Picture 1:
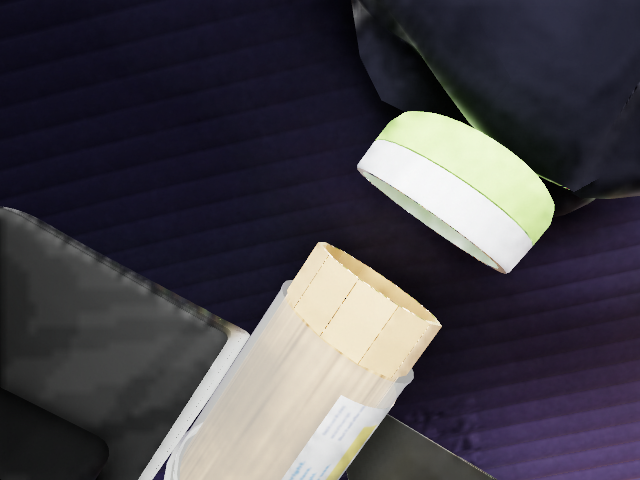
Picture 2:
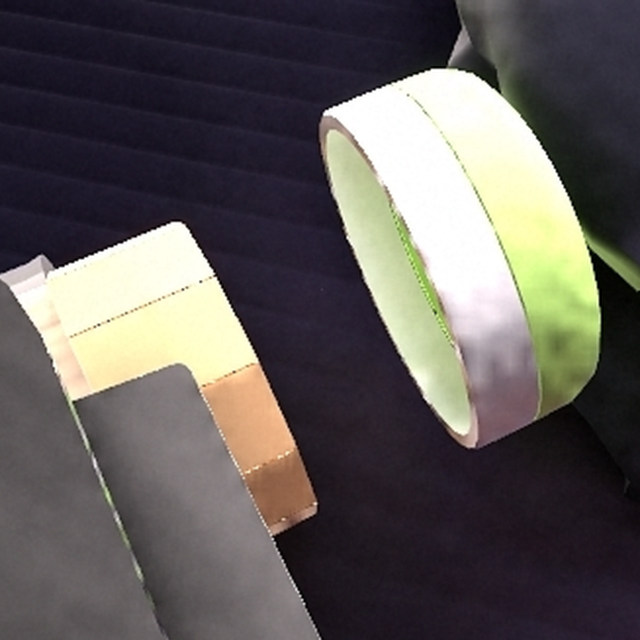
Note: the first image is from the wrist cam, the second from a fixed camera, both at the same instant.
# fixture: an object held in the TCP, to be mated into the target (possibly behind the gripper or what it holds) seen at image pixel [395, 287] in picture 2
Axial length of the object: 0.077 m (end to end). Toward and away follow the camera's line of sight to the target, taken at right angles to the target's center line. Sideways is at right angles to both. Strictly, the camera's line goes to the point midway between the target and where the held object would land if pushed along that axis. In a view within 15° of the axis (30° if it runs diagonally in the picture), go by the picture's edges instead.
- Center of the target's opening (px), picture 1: [426, 218]
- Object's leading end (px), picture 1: [377, 280]
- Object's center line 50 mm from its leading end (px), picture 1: [282, 419]
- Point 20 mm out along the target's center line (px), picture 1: [378, 278]
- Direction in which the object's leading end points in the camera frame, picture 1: [0.54, -0.83, -0.11]
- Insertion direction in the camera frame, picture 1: [0.58, -0.79, -0.17]
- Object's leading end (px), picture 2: [247, 370]
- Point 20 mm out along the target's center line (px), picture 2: [247, 354]
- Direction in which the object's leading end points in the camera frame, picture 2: [0.87, -0.42, 0.24]
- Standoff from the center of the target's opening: 20.9 mm
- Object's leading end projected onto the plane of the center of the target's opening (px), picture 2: [399, 301]
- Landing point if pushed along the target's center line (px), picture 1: [426, 219]

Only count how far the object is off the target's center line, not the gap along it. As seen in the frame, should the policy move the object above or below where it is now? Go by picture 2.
Above

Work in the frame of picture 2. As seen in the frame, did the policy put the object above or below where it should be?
Below

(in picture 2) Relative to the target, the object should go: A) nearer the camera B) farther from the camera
A

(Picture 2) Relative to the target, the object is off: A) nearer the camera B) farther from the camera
B

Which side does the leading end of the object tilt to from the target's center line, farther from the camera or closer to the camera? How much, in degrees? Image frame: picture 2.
Farther, 5°

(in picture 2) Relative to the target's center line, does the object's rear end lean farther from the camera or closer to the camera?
Closer

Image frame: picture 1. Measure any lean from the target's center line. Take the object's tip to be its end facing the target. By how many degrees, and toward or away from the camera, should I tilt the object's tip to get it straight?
3 degrees, toward the camera.

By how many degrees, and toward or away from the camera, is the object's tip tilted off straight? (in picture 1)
3 degrees, away from the camera.

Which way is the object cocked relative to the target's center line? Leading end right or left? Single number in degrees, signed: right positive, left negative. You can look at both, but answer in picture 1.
-4

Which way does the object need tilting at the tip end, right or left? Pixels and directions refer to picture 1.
Right
